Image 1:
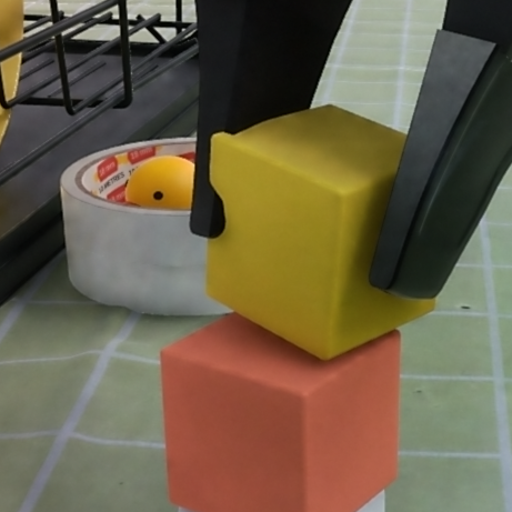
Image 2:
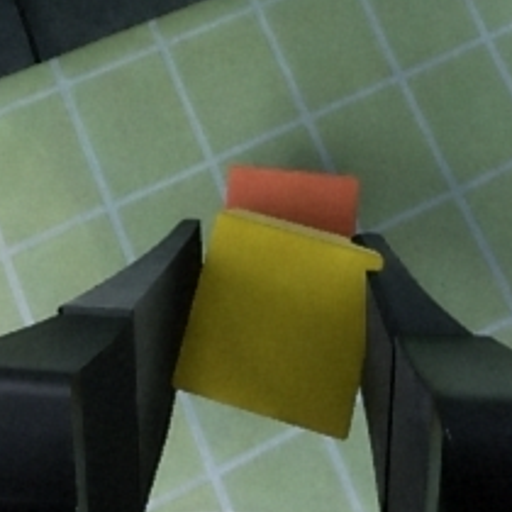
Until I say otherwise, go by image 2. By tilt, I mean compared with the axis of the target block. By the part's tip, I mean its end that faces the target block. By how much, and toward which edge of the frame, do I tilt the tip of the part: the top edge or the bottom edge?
2° toward the top edge

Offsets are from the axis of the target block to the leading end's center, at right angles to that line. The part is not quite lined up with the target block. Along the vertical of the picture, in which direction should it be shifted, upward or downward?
Upward

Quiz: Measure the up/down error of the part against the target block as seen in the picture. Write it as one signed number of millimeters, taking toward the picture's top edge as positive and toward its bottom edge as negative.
-12.3 mm

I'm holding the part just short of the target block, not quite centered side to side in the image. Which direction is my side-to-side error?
Leftward.

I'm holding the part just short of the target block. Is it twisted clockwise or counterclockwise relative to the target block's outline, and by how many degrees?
Clockwise, 9 degrees.

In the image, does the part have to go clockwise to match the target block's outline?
No.

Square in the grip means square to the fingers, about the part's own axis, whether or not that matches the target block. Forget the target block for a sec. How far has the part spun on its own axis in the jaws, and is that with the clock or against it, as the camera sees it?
12 degrees with the clock

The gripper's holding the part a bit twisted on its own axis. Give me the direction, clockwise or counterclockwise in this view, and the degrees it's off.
Clockwise, 12°

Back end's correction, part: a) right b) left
a

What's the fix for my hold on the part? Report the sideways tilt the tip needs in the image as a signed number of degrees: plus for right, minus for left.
-7°

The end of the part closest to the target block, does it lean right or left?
It leans right.
